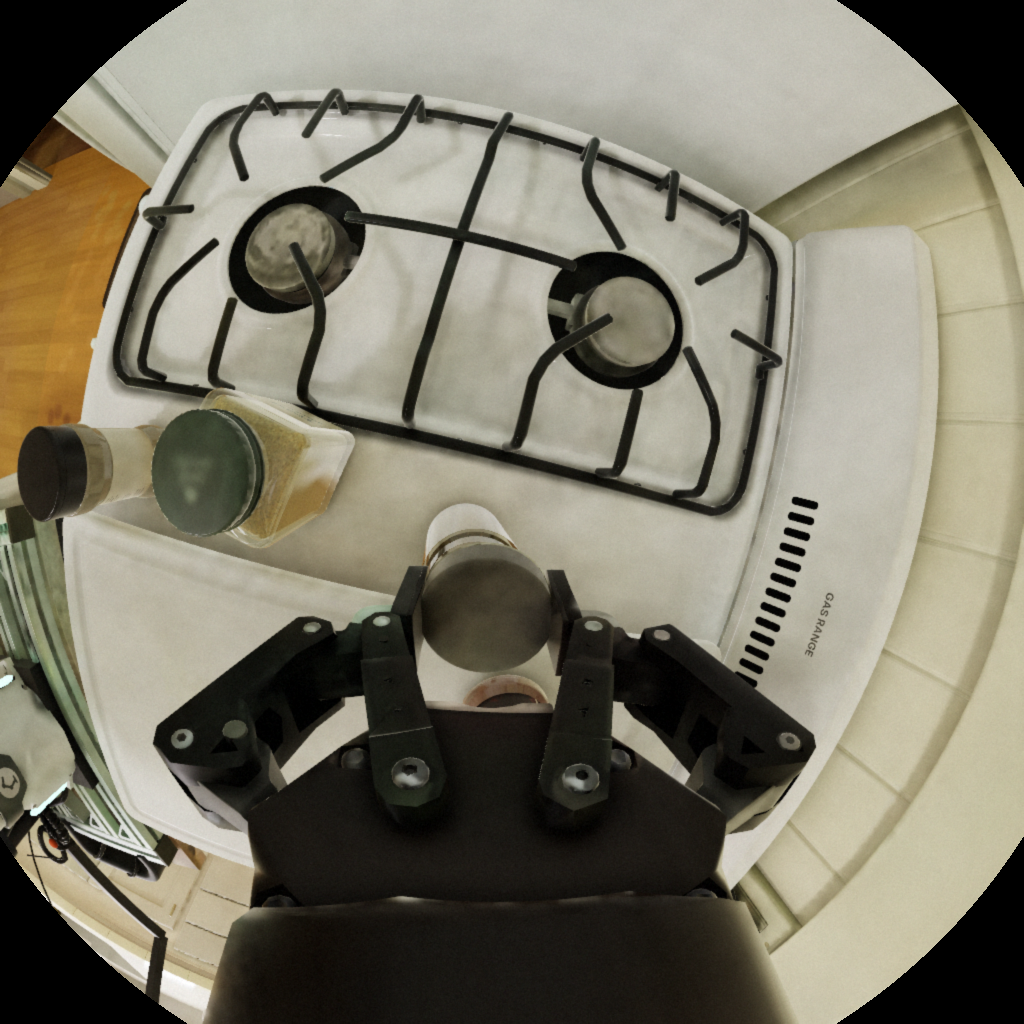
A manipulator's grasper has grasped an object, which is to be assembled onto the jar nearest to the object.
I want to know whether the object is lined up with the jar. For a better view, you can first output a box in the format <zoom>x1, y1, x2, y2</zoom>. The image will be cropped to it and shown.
<zoom>390, 490, 600, 700</zoom>
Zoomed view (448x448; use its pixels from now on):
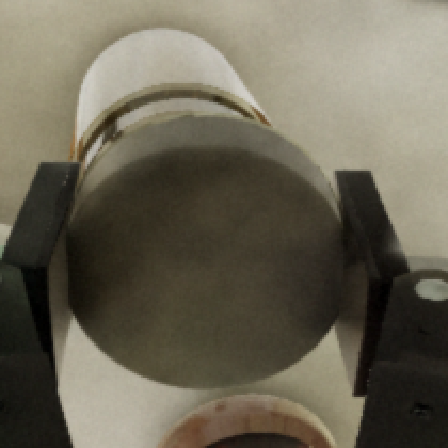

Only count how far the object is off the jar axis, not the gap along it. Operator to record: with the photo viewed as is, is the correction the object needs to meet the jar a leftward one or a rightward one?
Leftward

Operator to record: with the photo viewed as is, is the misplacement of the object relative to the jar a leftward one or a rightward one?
Rightward

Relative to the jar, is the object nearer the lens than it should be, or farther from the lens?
Farther

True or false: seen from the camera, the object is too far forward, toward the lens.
False

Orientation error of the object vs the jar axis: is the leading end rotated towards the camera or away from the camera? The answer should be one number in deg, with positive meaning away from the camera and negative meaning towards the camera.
-6

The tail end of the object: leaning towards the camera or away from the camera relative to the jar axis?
away
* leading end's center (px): [205, 237]
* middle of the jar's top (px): [186, 219]
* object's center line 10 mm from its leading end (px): [205, 268]
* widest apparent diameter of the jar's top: 225 px
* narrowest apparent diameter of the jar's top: 208 px
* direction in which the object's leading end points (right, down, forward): [-0.05, -0.30, 0.95]
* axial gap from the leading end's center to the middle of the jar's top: 8 mm
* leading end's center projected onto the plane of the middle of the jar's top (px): [200, 219]
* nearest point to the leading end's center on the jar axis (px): [190, 236]
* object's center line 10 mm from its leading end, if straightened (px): [212, 260]
